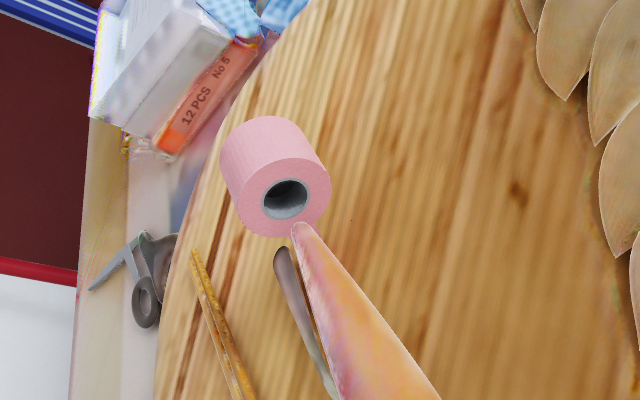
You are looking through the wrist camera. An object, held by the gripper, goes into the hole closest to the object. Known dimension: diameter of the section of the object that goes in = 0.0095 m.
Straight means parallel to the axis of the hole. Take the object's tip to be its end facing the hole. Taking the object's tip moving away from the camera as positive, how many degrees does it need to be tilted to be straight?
5°
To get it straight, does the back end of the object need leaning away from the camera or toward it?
Toward the camera
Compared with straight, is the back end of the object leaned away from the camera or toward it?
Away from the camera
